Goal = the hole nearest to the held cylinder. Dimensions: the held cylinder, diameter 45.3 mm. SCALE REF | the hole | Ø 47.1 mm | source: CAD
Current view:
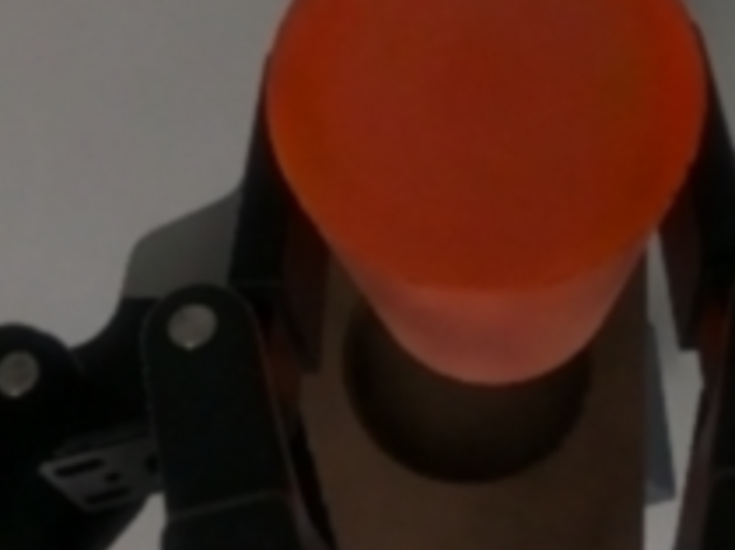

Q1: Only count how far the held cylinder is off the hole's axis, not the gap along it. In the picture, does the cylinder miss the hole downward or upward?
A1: It misses upward in the picture.
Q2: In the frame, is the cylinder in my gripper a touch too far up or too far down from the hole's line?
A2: up
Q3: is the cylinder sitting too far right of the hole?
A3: yes
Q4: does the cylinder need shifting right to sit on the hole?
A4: no
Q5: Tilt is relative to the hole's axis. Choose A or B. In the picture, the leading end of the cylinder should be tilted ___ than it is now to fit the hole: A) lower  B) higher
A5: B
